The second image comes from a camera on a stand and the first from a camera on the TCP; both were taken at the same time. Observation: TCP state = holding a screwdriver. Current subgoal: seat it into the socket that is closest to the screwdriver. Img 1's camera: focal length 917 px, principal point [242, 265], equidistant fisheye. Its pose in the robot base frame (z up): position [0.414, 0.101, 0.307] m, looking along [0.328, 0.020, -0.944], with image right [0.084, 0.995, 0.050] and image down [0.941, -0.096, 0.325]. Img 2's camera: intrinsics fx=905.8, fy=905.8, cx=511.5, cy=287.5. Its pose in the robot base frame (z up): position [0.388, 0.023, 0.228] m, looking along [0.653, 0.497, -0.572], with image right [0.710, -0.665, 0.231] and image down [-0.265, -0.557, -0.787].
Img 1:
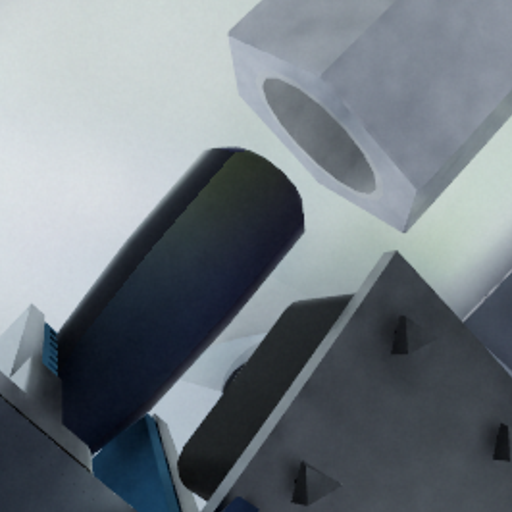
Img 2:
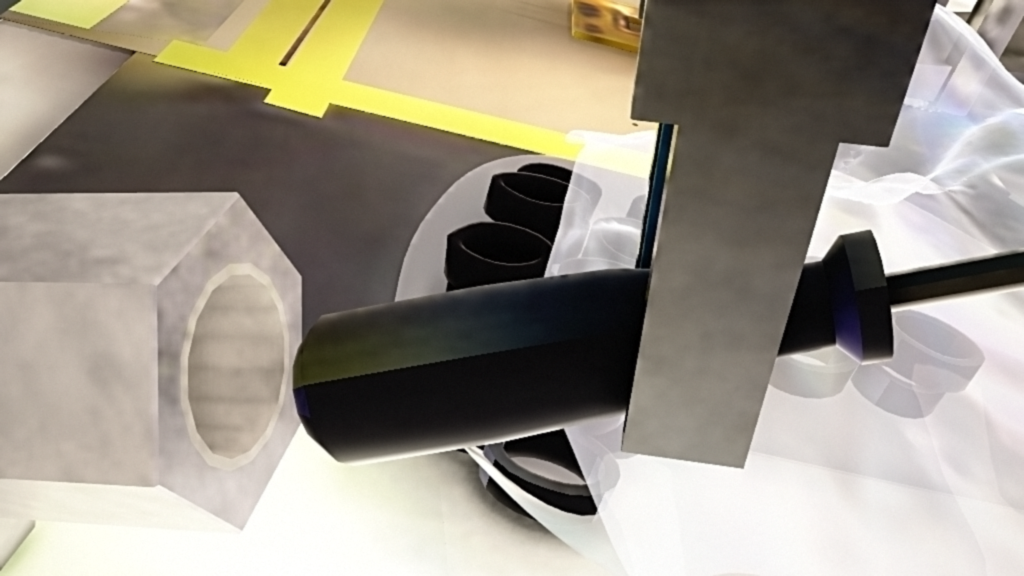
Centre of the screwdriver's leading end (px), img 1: [265, 181]
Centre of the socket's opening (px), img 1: [319, 137]
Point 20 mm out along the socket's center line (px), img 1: [253, 204]
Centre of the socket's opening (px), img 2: [241, 364]
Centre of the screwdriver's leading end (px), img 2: [323, 390]
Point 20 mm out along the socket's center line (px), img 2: [352, 368]
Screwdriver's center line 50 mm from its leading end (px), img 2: [609, 340]
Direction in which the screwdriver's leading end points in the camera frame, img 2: [-0.94, 0.19, 0.29]
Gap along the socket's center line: 13.9 mm
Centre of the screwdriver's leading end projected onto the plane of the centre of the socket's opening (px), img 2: [247, 388]
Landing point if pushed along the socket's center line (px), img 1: [309, 136]
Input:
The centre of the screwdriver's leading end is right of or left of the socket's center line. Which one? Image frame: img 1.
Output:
Left
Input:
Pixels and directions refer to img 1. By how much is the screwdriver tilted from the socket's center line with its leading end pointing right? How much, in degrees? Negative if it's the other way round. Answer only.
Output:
-4
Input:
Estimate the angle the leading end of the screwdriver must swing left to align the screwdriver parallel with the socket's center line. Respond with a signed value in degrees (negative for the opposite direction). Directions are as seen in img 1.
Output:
-4
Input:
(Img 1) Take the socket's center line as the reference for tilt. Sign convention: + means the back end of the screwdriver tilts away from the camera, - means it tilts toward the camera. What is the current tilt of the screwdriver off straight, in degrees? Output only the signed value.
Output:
-12
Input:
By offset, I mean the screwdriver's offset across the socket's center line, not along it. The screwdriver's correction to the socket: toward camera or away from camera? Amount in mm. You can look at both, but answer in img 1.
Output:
Toward camera, 4.6 mm.
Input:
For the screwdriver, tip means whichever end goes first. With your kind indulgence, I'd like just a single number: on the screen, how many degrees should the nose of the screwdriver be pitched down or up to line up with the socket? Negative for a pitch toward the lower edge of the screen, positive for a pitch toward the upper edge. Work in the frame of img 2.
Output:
+11°
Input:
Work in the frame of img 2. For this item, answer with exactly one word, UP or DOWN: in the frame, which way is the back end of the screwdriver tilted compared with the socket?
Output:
UP
